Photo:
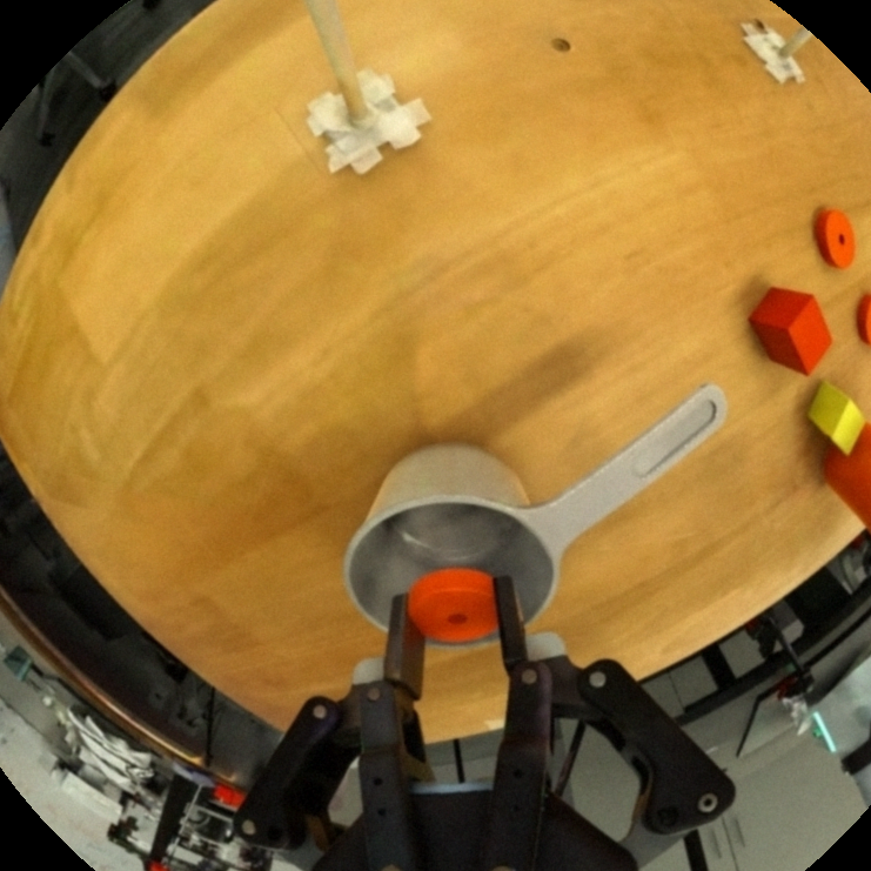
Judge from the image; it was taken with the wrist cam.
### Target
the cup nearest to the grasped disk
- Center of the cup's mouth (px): (451, 588)
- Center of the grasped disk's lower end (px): (455, 597)
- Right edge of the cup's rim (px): (552, 585)
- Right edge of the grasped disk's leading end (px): (503, 595)
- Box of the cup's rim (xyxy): [350, 503, 553, 646]
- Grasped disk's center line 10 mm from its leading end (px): (456, 618)
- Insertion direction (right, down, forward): [0.01, -0.42, 0.91]
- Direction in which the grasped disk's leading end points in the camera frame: [-0.02, -0.53, 0.85]
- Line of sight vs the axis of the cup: 46°
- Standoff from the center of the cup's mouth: 4.2 mm
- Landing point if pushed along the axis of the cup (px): (455, 589)
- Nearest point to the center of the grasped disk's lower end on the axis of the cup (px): (451, 595)

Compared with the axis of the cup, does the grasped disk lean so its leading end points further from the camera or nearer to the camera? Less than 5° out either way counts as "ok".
Nearer
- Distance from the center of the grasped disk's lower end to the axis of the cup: 2.1 mm
